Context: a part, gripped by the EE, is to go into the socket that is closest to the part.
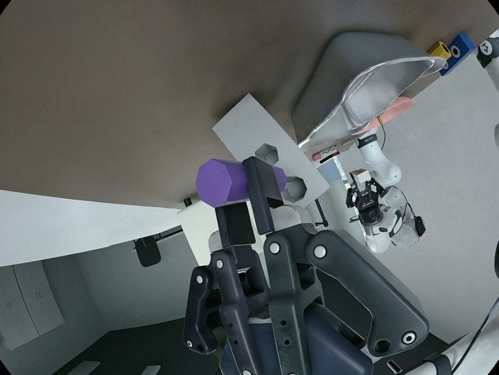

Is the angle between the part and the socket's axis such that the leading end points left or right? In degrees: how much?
Right, 11°
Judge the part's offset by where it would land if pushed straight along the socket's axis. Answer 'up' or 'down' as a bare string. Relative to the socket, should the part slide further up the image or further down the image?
down
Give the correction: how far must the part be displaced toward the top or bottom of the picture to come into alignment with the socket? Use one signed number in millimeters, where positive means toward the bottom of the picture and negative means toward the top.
+8.0 mm
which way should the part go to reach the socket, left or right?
right
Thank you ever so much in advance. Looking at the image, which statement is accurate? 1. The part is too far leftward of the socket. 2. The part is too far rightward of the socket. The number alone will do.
1
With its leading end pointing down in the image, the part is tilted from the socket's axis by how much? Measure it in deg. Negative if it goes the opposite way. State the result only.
-1
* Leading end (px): (290, 179)
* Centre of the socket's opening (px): (293, 189)
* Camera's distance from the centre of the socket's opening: 18.3 cm
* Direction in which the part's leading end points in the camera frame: [0.52, -0.05, 0.85]
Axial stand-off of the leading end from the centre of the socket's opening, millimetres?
Hard to tell when looking along the axis: about 0 to 14 mm. A look from the side would help.
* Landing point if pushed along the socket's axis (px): (291, 179)
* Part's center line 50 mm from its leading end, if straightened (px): (279, 179)
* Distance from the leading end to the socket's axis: 8.2 mm
